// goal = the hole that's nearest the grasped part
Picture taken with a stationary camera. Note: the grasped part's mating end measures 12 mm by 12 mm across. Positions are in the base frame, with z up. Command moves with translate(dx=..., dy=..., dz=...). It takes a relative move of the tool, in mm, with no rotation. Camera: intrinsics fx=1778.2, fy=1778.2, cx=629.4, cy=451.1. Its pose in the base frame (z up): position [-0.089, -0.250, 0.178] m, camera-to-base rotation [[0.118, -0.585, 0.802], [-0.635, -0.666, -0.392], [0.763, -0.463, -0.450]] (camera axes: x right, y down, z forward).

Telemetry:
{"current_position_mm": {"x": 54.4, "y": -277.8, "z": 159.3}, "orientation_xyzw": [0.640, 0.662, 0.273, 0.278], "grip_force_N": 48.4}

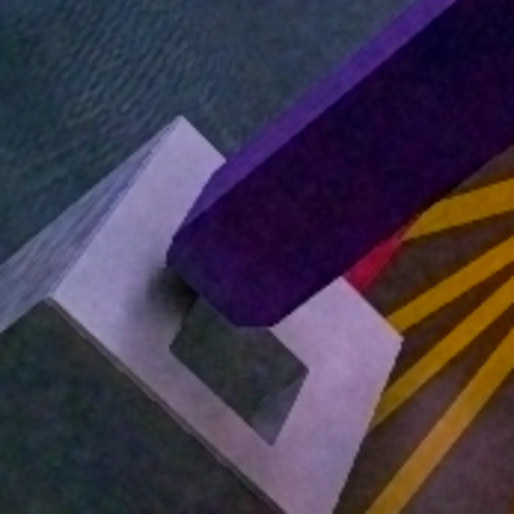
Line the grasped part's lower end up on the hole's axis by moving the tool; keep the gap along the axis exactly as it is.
translate(dx=-3.3, dy=-7.5, dz=0.0)

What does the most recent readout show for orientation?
[0.640, 0.662, 0.273, 0.278]
